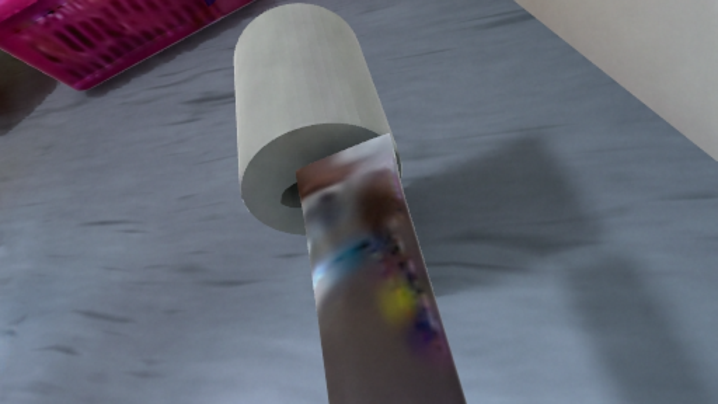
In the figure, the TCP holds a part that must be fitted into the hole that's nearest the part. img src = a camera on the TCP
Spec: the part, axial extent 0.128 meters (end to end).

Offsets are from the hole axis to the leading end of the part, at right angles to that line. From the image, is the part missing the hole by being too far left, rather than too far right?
No

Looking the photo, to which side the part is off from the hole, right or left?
Right

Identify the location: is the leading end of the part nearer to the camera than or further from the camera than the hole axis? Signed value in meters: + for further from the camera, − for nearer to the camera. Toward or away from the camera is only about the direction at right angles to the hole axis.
-0.012

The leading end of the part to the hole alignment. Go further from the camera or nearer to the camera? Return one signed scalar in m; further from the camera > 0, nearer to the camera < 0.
0.012

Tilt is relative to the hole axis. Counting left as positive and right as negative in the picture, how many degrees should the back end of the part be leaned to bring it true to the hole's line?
-2°

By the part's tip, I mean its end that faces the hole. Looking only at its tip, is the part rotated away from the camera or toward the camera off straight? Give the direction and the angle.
Toward the camera, 3°

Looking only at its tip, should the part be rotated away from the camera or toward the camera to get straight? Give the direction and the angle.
Away from the camera, 3°
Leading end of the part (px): (341, 151)
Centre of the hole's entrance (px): (323, 186)
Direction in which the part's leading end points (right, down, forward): [-0.17, -0.79, 0.59]
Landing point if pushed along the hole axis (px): (339, 143)
